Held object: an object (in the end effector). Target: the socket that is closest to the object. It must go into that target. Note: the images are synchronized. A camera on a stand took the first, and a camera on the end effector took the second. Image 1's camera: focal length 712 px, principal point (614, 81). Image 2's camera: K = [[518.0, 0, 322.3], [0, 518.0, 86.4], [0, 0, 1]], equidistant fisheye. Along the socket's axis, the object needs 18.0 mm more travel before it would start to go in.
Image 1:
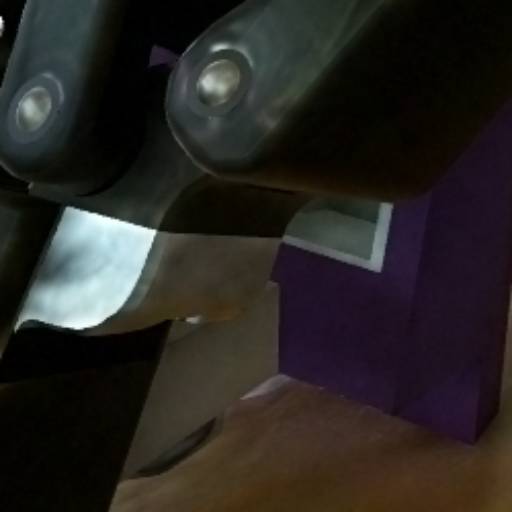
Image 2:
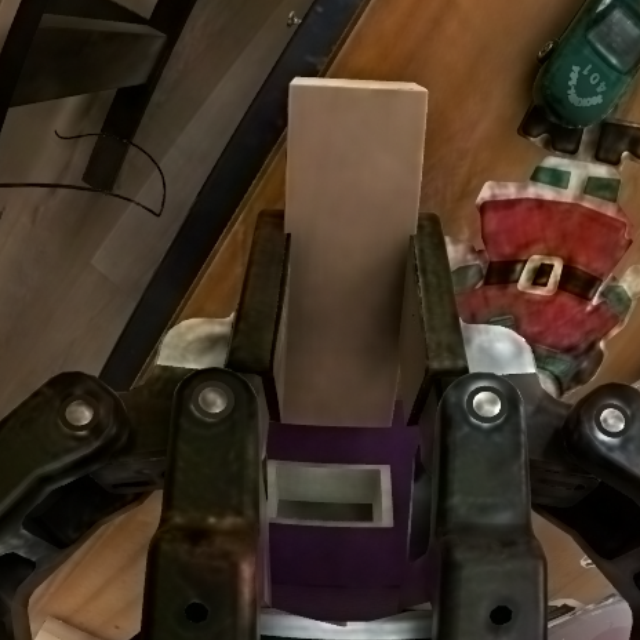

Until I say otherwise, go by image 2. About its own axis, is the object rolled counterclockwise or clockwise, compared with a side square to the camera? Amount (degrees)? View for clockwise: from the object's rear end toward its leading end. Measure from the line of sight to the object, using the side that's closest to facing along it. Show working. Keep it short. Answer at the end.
Across its leading end, its midline runs from (282, 403) to (388, 407)
Square to the camera, that would run from (282, 402) to (388, 409)
So it's rolled about 3° counterclockwise
So: Counterclockwise, 3°
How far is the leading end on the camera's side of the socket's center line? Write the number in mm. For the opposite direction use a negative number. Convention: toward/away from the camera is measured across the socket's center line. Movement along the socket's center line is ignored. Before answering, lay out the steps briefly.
Image 2: leading end at (335, 406), socket at (327, 493)
Image 1: leading end at (215, 306), socket at (317, 198)
Let g be the gap along the axis, d the offset away from image 2's camera, and s the offset to the right in image 2
s ≈ 0.1 mm
In image 2 it looks 21.5 mm out along the axis: 0.48 g + 0.88 d = 21.5
In image 1 it looks 13.2 mm across the axis (down is positive): 0.91 d - 0.42 s = 13.2
Solving: g = 18.1 mm, d = 14.6 mm
So: -14.6
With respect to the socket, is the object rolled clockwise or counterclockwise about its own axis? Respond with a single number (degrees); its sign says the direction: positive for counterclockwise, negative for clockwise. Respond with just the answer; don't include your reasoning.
+1
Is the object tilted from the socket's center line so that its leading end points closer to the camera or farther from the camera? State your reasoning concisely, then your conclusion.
Leading end at (335, 406)
50 mm back along its center line: (349, 210)
If it were straight, that would be at (348, 231)
The difference has a component of 25.1 px farther from the camera
At about 2.71 px/mm, that's 25.1 / 2.71 = 9.3 mm
Its rear end leans asin(9.3 / 50) = 11° that way, so its leading end points closer to the camera
So: Closer
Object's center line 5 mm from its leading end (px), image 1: (186, 321)
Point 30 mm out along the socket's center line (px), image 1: (164, 227)
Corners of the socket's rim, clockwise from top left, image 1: (267, 140), (386, 171), (370, 260), (252, 224)
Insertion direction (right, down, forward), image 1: [0.29, 0.03, 0.96]
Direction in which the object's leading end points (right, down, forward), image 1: [0.33, -0.16, 0.93]
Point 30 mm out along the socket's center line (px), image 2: (333, 425)
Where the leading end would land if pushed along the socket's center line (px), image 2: (332, 447)
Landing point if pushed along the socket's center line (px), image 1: (300, 278)
